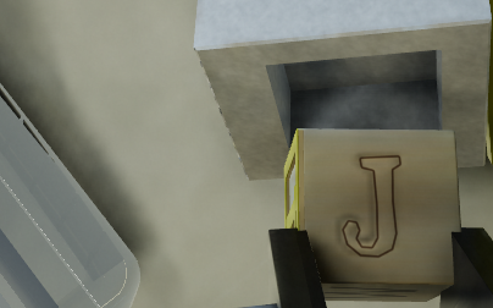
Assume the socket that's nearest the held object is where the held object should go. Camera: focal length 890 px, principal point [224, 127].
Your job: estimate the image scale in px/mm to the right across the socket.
4.7

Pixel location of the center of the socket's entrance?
[358, 105]

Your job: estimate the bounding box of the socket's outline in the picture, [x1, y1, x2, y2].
[262, 49, 444, 151]

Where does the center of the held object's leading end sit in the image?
[363, 149]

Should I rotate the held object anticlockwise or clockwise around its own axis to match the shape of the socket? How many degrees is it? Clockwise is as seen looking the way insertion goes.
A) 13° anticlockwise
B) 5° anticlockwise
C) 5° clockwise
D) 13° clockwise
A

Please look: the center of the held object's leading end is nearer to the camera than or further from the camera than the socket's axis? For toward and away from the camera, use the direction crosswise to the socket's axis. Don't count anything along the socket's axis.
nearer

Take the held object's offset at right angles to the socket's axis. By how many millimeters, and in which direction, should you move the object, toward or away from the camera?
3.1 mm away from the camera

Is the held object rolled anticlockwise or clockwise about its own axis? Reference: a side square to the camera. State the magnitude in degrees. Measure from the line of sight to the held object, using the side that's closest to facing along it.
9° clockwise

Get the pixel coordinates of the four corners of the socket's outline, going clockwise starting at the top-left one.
[262, 65], [441, 49], [444, 141], [289, 151]

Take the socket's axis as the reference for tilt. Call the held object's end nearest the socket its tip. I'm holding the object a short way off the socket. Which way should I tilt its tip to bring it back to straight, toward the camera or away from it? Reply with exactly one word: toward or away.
away

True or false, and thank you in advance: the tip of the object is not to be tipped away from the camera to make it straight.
False

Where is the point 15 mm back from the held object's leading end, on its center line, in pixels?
[366, 221]

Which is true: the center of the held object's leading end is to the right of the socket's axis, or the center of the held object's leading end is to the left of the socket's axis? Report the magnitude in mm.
0.7 mm right

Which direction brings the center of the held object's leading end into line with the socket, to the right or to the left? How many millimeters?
0.7 mm left

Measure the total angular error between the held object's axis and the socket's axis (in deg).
15
